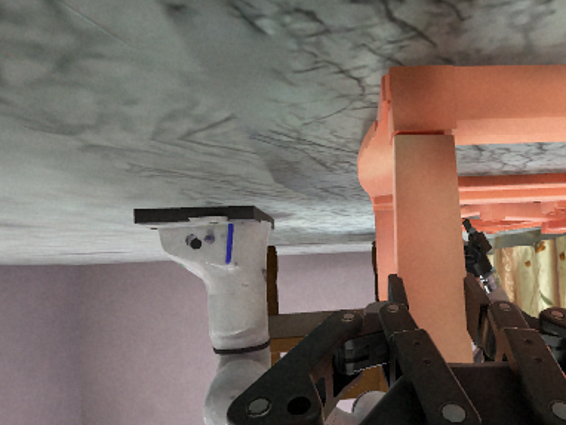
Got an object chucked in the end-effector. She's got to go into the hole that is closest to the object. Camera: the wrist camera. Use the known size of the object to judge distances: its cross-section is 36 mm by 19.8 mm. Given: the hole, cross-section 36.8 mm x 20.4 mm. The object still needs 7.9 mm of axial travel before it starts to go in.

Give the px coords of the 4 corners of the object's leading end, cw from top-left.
(393, 135), (455, 134), (447, 154), (391, 154)
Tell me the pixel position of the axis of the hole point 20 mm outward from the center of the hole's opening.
(423, 168)
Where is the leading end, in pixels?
(421, 145)
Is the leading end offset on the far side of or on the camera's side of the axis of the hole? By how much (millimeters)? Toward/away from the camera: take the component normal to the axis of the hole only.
Unclear from this view: probably between 11.0 mm to the camera's side and 0.0 mm. I'd look again from closer, or from another side.
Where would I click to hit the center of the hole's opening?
(421, 137)
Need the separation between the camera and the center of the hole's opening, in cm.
21.6 cm
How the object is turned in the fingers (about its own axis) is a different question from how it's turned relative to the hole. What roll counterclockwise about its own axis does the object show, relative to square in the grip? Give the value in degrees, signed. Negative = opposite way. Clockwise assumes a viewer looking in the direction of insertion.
+1
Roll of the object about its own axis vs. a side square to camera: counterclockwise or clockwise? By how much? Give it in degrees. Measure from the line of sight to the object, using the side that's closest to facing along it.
clockwise, 10 deg
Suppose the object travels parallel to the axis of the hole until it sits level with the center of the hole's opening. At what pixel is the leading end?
(421, 132)
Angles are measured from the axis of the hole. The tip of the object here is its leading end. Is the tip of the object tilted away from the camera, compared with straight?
Yes
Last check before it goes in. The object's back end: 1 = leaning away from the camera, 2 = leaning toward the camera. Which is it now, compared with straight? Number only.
2
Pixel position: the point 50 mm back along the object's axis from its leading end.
(426, 221)
